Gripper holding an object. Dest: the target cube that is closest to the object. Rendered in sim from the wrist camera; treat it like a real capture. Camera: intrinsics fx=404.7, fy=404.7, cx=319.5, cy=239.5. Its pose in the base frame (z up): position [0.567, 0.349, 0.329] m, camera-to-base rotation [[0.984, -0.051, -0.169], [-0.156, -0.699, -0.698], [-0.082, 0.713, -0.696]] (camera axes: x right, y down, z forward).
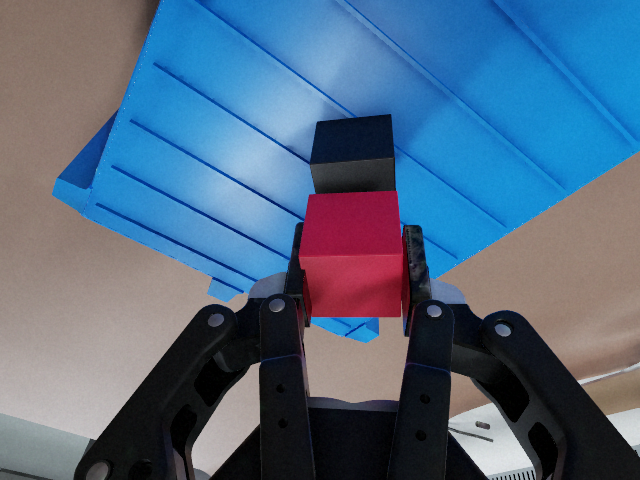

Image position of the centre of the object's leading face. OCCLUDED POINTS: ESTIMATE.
[354, 225]

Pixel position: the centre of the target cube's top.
[355, 194]

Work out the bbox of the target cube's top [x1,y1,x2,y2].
[308, 156, 397, 225]

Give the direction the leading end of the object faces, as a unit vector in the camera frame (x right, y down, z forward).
[0.08, -0.69, 0.72]

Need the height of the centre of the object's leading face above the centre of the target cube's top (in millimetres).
14 mm

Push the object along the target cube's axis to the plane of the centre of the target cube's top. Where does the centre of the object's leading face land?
[355, 204]

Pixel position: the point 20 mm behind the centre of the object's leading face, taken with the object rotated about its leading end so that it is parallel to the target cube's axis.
[353, 260]

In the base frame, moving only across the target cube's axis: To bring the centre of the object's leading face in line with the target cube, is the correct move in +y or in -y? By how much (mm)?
+y, 6 mm

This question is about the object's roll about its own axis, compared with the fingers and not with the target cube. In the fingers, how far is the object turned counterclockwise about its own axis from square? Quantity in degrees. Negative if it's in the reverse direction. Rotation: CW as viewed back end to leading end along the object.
1

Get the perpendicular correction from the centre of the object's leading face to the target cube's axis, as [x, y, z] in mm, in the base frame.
[0.4, 6.0, 0.0]

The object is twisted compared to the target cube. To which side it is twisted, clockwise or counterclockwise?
Clockwise

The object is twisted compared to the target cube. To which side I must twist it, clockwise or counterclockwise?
Counterclockwise

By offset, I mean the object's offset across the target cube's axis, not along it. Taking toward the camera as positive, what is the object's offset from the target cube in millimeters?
-6 mm

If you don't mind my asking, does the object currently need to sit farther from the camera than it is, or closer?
closer

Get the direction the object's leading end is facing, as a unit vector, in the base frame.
[0.00, -0.04, -1.00]

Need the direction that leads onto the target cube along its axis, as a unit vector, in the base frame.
[0.00, 0.00, -1.00]

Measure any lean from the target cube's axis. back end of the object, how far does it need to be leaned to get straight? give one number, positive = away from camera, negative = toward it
+2°

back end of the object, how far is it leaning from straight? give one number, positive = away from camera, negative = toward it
-2°
